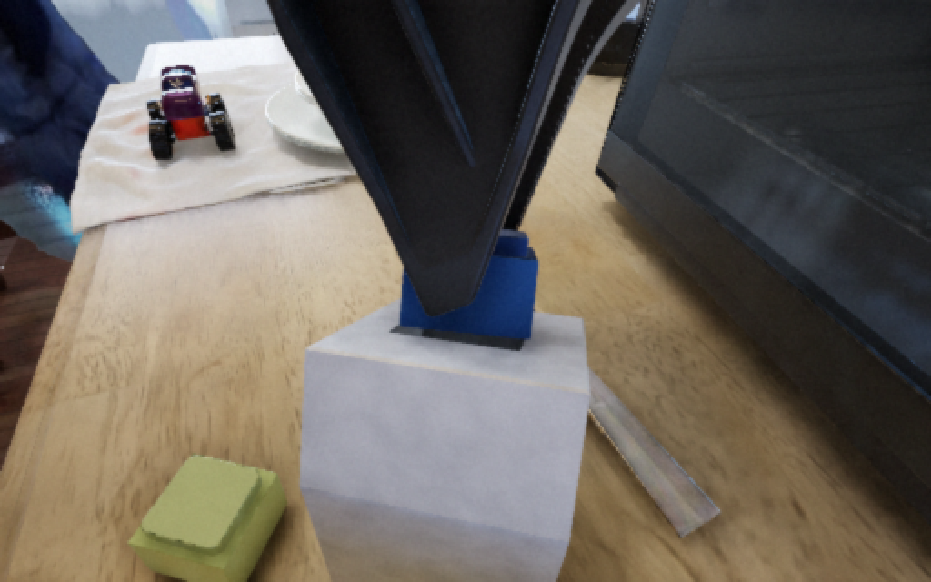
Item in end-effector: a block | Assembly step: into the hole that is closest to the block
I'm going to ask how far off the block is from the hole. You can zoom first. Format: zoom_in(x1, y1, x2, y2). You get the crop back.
zoom_in(320, 250, 570, 500)
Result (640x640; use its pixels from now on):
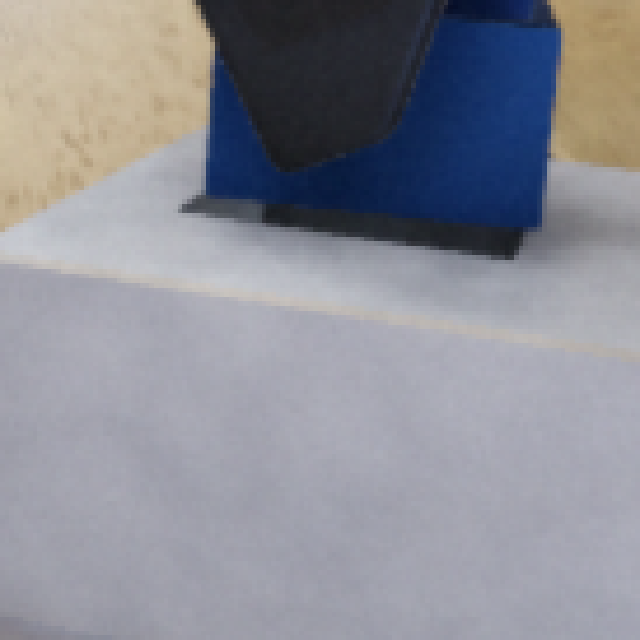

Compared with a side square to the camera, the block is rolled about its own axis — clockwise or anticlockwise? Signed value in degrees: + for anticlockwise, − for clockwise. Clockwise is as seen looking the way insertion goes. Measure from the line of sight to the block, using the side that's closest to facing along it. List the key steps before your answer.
Across its leading end, its midline runs from [233, 161] to [534, 191]
Square to the camera, that would run from [231, 163] to [533, 189]
So it's rolled about 3° clockwise
Answer: -3

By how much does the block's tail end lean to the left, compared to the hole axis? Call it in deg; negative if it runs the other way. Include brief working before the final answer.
Leading end at [382, 176]
10 mm back along its center line: [390, 83]
If it were straight, that would be at [391, 83]
The difference has a component of 0.8 px to the left
At about 9.61 px/mm, that's 0.8 / 9.61 = 0.1 mm
Its tail end leans asin(0.1 / 10) = 1° that way, so its leading end points to the right
Answer: 1

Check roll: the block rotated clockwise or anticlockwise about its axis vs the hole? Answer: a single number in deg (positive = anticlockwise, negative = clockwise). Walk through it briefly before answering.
Across its leading end, its midline runs from [233, 161] to [534, 191]
Matched to the hole, that would run from [237, 157] to [533, 195]
So it's rolled about 7° anticlockwise
Answer: 7

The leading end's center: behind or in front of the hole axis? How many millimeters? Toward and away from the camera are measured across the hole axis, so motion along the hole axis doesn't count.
0.3 mm behind

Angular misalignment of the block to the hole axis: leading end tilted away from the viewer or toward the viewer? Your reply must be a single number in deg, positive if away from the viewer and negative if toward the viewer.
0

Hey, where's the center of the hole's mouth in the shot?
[375, 197]

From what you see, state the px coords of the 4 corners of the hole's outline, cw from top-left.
[174, 211], [268, 148], [542, 185], [514, 260]

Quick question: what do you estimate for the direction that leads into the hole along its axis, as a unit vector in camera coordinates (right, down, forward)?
[-0.09, 0.98, 0.18]

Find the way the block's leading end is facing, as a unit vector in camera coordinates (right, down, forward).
[-0.08, 0.98, 0.18]

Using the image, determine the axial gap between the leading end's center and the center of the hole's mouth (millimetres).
2.3

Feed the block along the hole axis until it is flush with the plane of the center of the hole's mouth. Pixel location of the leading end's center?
[380, 197]
